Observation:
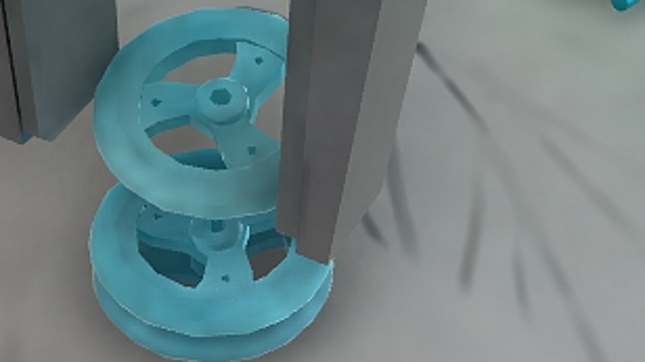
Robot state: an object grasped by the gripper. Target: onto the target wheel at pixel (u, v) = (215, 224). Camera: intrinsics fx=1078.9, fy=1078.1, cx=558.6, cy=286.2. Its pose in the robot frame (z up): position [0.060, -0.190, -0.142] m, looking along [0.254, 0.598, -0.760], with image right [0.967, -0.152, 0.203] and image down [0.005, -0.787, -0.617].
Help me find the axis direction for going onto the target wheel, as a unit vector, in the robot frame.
[0.00, 0.00, -1.00]
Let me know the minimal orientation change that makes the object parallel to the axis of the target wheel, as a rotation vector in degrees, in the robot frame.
[-11, 6, 0]
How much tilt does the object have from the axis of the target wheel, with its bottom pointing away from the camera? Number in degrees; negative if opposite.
11.0
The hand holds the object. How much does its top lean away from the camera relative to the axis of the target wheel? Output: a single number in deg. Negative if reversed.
-11.0
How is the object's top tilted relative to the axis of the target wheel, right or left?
left
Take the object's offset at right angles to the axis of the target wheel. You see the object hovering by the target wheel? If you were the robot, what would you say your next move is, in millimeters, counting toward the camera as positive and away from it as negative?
+7.4 mm
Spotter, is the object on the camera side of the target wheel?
No
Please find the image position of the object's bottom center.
(226, 121)
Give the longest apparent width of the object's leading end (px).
247 px
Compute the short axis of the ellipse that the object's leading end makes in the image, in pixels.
196 px
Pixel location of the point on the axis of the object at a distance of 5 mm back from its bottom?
(220, 97)
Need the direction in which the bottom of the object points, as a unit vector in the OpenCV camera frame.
[-0.13, 0.45, 0.89]
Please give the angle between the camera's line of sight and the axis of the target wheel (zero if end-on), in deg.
41.3°
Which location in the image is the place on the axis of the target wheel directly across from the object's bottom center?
(211, 163)
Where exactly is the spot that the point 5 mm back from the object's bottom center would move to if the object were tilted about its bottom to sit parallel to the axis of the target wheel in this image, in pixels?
(225, 91)
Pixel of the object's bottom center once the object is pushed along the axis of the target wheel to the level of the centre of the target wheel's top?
(229, 182)
